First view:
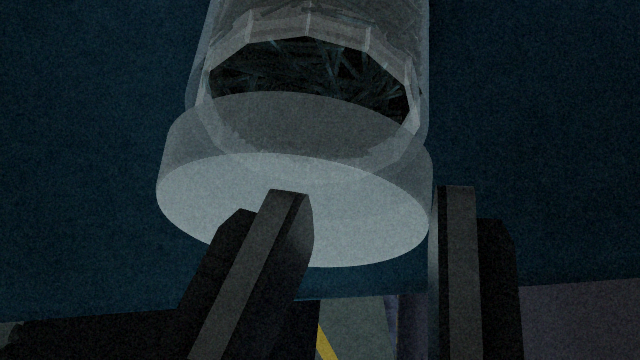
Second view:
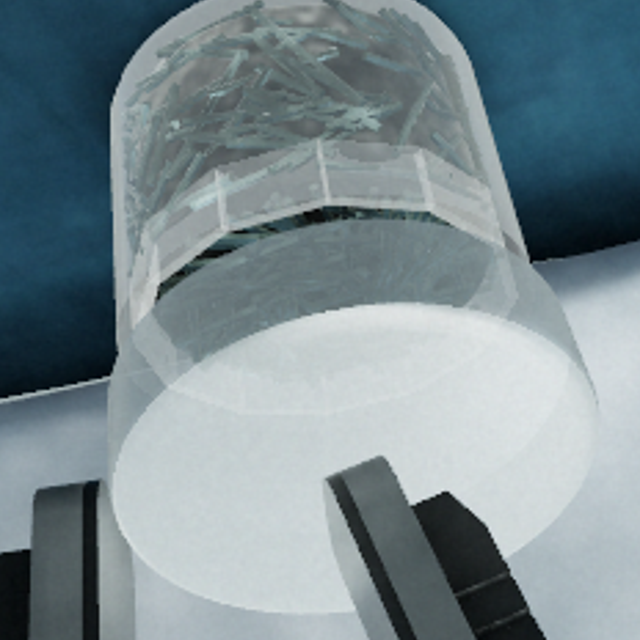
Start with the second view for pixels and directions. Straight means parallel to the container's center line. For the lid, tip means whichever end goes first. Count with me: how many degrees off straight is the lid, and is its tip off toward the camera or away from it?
10 degrees, away from the camera.
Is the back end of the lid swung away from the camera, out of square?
No
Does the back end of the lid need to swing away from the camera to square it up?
Yes
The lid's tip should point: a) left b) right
b
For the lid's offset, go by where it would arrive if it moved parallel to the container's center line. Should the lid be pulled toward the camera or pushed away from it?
pushed
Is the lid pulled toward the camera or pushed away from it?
pulled
